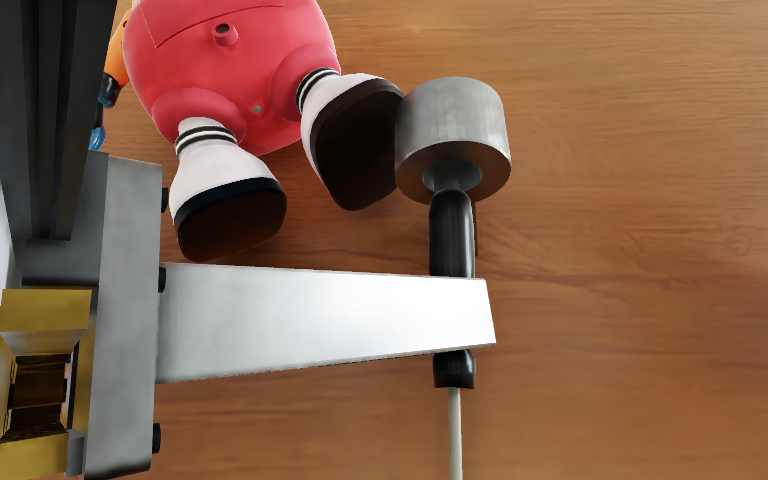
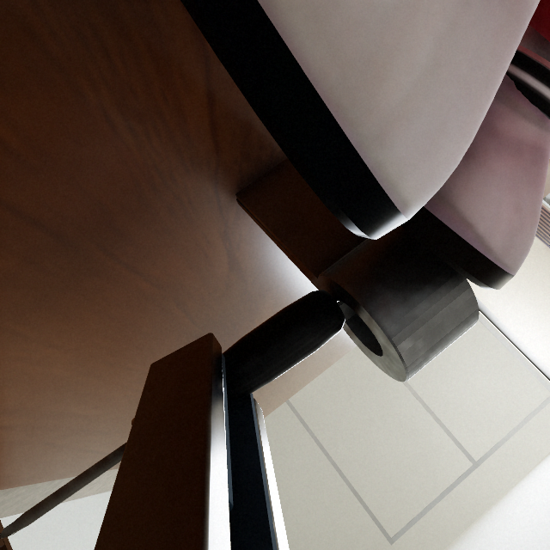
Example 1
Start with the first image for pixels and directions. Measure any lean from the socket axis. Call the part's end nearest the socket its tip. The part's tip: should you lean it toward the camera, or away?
away
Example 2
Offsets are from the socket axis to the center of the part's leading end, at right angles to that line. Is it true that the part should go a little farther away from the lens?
No
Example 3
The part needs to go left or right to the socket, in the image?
Right
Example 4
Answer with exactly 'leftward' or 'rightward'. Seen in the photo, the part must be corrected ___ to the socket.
rightward
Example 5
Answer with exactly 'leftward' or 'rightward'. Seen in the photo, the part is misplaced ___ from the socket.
leftward
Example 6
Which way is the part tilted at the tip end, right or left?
Right
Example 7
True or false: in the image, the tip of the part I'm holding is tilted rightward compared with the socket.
True
